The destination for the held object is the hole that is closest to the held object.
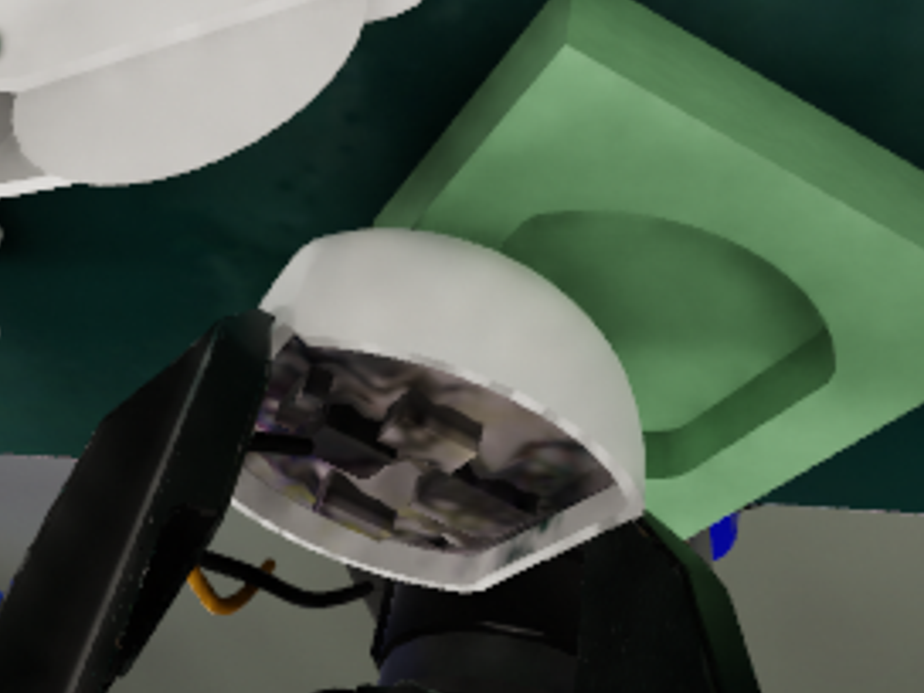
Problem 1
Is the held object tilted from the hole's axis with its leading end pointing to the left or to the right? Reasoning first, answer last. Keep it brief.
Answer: Leading end at (437, 330)
50 mm back along its center line: (355, 626)
If it were straight, that would be at (372, 620)
The difference has a component of 17.3 px to the left
At about 6.81 px/mm, that's 17.3 / 6.81 = 2.5 mm
Its rear end leans asin(2.5 / 50) = 3° that way, so its leading end points to the right
=> right
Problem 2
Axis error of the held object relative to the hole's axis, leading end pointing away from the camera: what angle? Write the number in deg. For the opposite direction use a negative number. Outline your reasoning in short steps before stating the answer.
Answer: If it were straight, the held object would be seen about 54° from end-on
It's seen about 59° from end-on
Its rear end leans 59 - 54 = 5° further from the camera, so its leading end points nearer to the camera
=> -5
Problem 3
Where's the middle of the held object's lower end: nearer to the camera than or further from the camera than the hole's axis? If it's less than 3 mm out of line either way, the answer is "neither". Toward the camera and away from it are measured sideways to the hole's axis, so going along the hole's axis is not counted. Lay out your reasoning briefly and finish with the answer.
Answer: Leading end at (437, 330), hole at (612, 360)
Gap along the axis ≈ 5.9 mm
Pushed straight in, it lands at (442, 305)
Its miss has a component of 26.5 px nearer to the camera
Scale that way ≈ 3.24 px/mm
Offset = 26.5 / 3.24 = 8.2 mm
=> nearer
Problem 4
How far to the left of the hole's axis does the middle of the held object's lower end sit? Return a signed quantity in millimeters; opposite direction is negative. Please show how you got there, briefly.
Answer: Leading end at (437, 330), hole at (612, 360)
Gap along the axis ≈ 5.9 mm
Pushed straight in, it lands at (442, 305)
Its miss has a component of 175.0 px to the left
Scale that way ≈ 5.21 px/mm
Offset = 175.0 / 5.21 = 33.6 mm
=> +33.6
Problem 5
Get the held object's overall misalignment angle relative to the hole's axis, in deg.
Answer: 5
